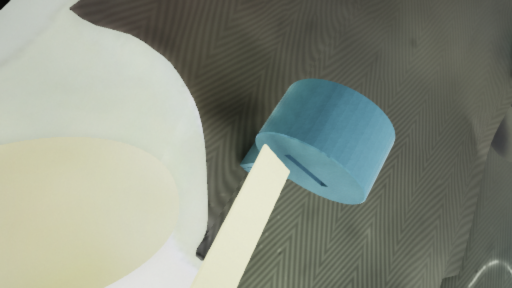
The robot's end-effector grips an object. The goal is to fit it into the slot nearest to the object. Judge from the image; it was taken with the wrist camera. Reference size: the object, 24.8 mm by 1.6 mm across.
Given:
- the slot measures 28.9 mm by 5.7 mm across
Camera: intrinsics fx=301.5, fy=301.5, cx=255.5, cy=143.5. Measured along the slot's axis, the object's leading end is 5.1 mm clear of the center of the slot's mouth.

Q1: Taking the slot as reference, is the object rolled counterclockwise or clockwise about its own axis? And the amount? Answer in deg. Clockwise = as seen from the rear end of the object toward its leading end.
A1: 24° clockwise
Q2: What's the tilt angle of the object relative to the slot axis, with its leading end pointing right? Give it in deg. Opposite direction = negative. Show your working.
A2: Leading end at [277, 158]
50 mm back along its center line: [231, 254]
If it were straight, that would be at [221, 248]
The difference has a component of 11.8 px right
At about 2.28 px/mm, that's 11.8 / 2.28 = 5.2 mm
Its rear end leans asin(5.2 / 50) = 6° that way, so its leading end points left
Answer: -6
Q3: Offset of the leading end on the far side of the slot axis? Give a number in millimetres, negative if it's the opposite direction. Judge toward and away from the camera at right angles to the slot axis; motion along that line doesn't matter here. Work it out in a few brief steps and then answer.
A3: Leading end at [277, 158], slot at [306, 171]
Gap along the axis ≈ 5.1 mm
Pushed straight in, it lands at [283, 149]
Its miss has a component of 6.0 px closer to the camera
Scale that way ≈ 0.63 px/mm
Offset = 6.0 / 0.63 = 9.5 mm
Answer: -9.5
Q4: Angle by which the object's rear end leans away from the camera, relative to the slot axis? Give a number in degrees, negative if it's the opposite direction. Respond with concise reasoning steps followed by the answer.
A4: If it were straight, the object would be seen about 72° from end-on
It's seen about 69° from end-on
Its rear end leans 72 - 69 = 3° closer to the camera, so its leading end points farther from the camera
Answer: -3
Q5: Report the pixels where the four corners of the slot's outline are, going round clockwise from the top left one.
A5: [283, 154], [289, 154], [328, 186], [321, 186]
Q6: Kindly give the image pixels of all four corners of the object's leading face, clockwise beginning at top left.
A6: [264, 143], [266, 144], [290, 171], [287, 170]
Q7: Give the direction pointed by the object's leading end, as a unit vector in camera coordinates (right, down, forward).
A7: [0.44, -0.82, 0.37]
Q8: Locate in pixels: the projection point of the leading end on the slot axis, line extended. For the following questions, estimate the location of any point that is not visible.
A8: [301, 179]
